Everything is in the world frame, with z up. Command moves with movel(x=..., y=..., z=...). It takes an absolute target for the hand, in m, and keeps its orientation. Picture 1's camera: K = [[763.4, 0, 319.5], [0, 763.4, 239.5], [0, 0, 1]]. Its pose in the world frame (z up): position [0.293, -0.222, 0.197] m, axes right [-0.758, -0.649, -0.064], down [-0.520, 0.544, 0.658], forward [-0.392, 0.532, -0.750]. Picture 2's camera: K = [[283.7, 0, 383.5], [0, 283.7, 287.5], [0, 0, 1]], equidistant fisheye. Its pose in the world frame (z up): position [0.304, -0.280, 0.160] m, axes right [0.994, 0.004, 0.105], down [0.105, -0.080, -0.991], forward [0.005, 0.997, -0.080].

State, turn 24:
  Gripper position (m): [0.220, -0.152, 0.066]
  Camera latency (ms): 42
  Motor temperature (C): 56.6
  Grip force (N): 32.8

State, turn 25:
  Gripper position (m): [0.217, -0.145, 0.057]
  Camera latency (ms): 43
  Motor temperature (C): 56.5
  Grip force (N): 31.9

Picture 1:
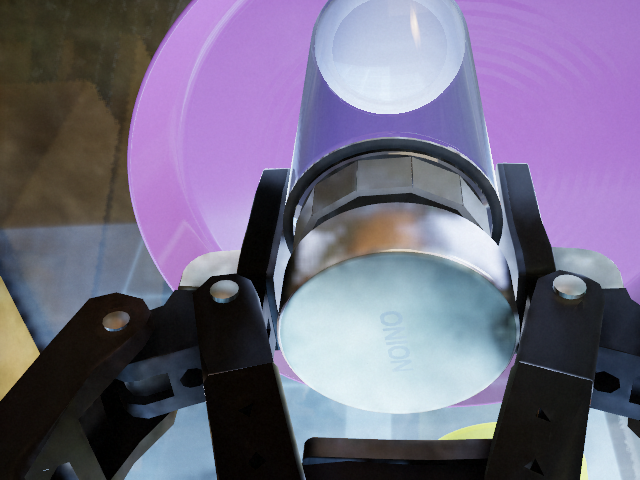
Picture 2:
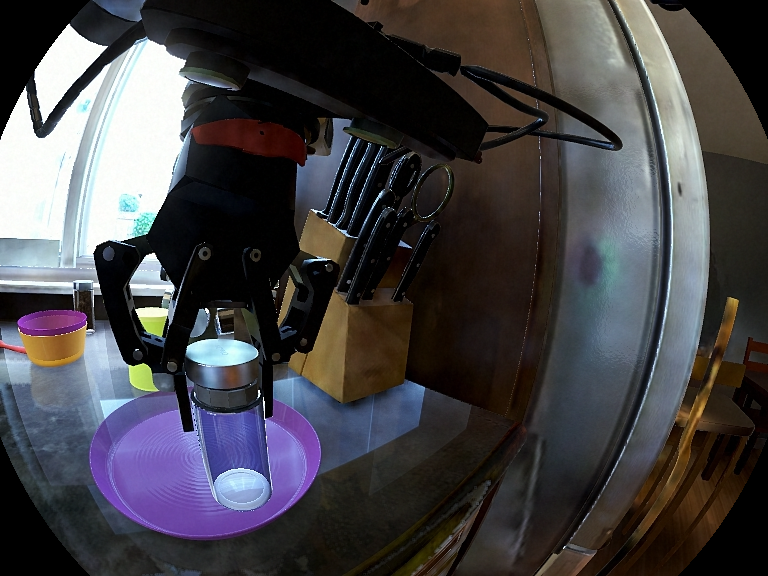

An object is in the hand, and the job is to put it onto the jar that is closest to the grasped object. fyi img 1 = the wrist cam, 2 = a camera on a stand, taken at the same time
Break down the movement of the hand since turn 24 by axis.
[-0.003, 0.007, -0.009]
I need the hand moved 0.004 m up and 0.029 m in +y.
movel(x=0.217, y=-0.116, z=0.061)
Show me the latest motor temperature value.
56.5 C
